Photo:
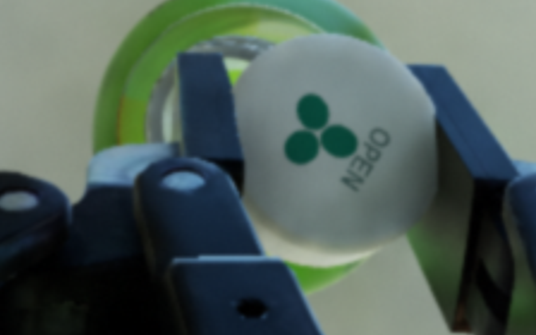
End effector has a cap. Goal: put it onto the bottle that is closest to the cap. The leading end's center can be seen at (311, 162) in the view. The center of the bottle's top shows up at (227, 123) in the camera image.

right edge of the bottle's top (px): (308, 122)
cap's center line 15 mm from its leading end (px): (330, 141)
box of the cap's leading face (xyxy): [209, 63, 413, 267]
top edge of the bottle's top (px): (225, 43)
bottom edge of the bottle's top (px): (229, 206)
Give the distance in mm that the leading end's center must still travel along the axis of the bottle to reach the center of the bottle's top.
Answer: Can't tell exactly from nearly end-on: about 0 to 10 mm. A look from the side would settle it.
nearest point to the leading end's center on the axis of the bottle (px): (223, 121)
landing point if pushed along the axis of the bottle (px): (311, 162)
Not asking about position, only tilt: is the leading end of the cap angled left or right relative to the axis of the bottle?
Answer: left
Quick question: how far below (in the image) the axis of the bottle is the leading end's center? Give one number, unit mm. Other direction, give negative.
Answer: +6
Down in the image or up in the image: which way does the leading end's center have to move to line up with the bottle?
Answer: up
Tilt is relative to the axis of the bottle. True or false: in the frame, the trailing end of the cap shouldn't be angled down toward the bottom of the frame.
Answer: False
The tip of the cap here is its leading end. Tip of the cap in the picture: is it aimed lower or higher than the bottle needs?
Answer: lower
